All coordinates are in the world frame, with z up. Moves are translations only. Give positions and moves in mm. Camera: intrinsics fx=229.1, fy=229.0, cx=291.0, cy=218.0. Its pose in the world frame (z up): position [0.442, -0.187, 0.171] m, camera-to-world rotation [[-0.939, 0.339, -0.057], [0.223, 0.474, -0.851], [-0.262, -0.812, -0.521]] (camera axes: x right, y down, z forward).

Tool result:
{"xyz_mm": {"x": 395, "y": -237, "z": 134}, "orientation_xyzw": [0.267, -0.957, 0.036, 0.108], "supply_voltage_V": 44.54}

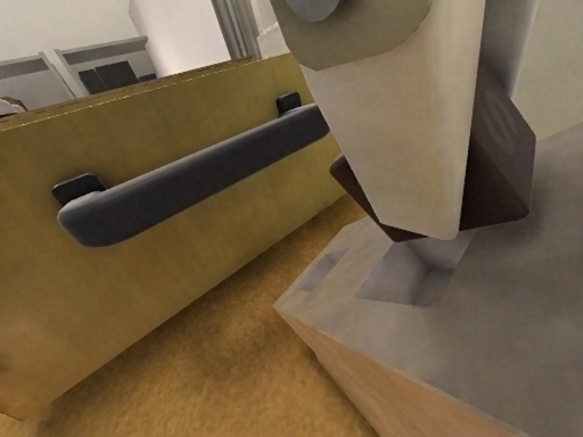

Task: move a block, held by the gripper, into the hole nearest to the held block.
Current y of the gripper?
-237
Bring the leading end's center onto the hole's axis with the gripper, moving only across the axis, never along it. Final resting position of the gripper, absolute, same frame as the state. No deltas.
{"x": 413, "y": -239, "z": 123}
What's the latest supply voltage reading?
44.54 V
